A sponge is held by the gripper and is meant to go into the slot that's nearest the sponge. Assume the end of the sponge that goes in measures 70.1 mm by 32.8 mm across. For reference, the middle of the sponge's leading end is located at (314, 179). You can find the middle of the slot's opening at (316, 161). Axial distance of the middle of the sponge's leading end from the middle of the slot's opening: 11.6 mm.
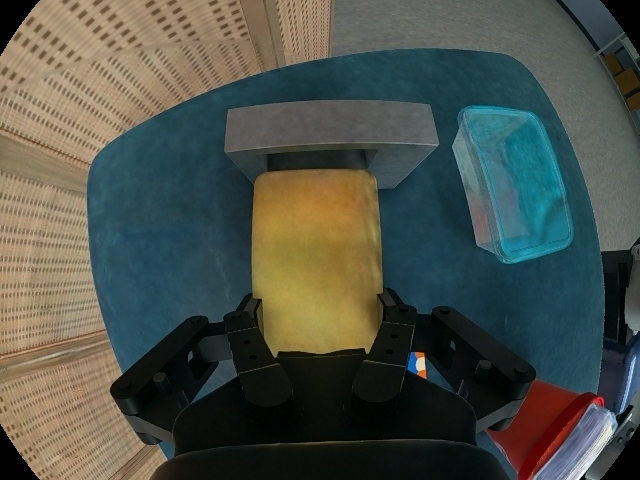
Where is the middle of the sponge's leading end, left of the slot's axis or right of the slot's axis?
Left
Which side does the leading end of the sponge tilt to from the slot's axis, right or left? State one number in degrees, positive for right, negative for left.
0.8
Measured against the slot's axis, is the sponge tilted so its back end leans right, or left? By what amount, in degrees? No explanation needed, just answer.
Left, 0.8°
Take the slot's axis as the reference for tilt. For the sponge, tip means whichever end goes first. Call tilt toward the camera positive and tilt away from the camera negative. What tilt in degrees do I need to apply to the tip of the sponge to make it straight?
+4.7°
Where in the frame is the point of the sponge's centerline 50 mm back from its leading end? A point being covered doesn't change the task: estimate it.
(317, 259)
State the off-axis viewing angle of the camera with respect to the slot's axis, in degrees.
68.1°
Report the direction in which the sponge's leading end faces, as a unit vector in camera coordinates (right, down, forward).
[-0.04, -0.99, 0.15]
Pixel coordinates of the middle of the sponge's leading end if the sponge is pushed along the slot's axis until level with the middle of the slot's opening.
(313, 161)
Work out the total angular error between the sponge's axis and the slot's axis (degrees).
4.7°
